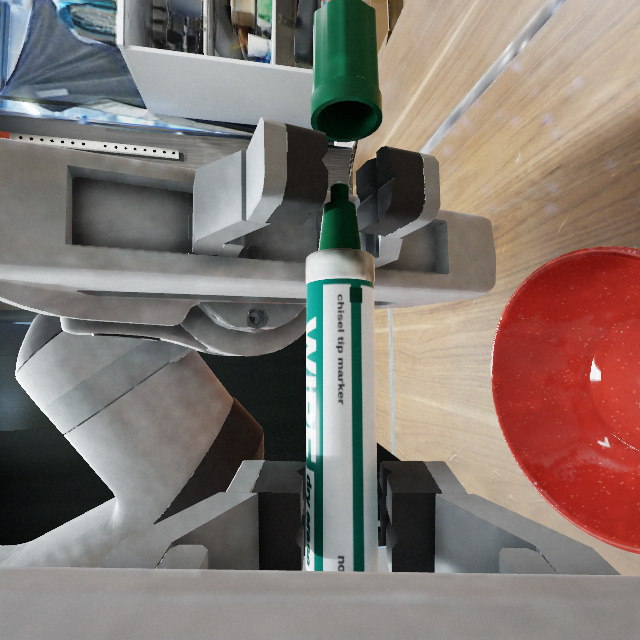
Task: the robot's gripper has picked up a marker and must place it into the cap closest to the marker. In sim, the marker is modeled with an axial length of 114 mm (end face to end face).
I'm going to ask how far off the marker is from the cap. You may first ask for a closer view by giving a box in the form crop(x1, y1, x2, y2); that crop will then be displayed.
crop(130, 20, 440, 330)
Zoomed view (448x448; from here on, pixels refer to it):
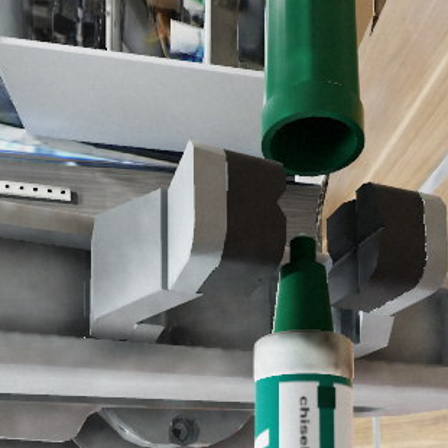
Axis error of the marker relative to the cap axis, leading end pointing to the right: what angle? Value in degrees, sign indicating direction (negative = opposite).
+1
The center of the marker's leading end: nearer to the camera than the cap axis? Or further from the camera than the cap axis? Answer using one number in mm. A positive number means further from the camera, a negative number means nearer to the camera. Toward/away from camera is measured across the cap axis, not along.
+3.2
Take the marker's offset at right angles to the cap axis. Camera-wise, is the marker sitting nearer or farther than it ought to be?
farther
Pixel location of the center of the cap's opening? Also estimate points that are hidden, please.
(312, 146)
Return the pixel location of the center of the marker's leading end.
(302, 231)
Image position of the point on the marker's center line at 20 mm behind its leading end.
(303, 343)
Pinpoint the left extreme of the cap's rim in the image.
(268, 149)
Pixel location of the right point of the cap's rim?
(356, 143)
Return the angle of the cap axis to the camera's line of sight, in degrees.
56°
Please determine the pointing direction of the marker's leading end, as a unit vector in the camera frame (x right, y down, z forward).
[0.00, -0.99, 0.10]
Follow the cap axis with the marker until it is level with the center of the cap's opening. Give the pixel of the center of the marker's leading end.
(301, 158)
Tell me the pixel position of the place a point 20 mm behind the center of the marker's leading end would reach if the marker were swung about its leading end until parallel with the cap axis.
(304, 343)
